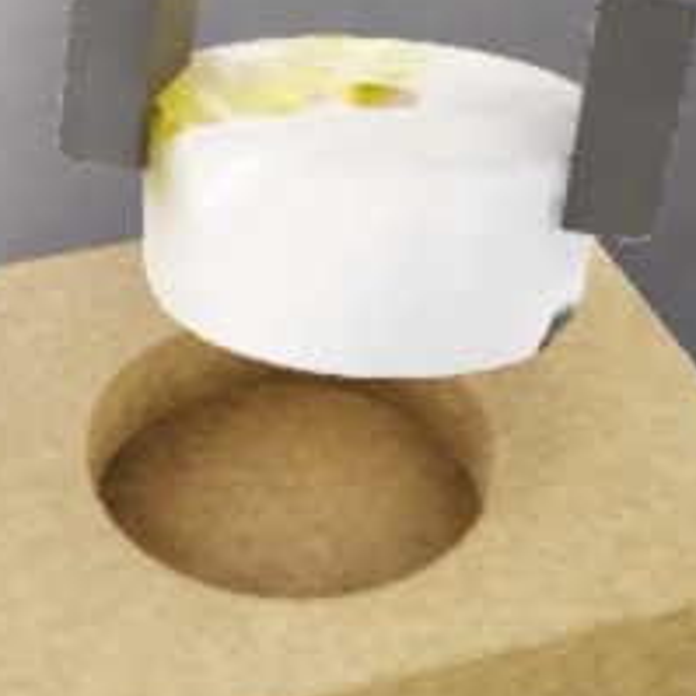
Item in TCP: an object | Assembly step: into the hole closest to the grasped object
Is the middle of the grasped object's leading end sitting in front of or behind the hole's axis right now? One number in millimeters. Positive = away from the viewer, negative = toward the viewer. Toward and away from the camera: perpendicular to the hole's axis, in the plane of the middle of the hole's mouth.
2

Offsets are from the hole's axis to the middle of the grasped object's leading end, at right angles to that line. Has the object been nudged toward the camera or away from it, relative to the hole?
Away from it

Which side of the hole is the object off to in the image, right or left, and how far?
Right, 6 mm

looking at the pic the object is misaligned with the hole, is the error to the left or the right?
to the right

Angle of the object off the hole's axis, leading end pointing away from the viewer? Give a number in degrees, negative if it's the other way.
-15.1

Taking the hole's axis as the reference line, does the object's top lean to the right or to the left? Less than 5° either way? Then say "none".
none

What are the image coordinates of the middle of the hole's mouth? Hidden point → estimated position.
(288, 441)

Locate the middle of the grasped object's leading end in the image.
(358, 281)

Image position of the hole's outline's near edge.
(277, 600)

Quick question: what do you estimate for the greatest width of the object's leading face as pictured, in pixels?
433

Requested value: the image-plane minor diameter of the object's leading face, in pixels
172

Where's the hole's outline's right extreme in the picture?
(496, 453)

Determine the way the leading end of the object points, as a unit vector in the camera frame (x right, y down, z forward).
[-0.03, 0.88, 0.47]

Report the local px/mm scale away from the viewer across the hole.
6.8

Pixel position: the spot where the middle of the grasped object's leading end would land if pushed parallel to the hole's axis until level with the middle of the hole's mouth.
(347, 429)

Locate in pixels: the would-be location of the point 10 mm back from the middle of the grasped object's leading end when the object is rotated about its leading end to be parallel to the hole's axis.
(364, 194)
